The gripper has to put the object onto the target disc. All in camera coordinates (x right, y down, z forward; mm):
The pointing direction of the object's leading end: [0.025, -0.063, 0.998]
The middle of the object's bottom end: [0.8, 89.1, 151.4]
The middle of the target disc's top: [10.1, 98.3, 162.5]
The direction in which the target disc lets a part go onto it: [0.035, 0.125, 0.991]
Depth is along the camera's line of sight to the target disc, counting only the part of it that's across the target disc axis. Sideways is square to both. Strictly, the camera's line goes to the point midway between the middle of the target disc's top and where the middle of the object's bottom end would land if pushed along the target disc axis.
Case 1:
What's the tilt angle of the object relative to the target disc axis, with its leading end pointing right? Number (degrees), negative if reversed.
-0.6

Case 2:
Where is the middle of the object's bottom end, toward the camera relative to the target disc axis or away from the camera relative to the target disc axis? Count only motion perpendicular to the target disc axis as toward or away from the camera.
Toward

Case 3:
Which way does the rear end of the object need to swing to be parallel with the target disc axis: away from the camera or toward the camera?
Toward

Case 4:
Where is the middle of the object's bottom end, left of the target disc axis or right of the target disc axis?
Left
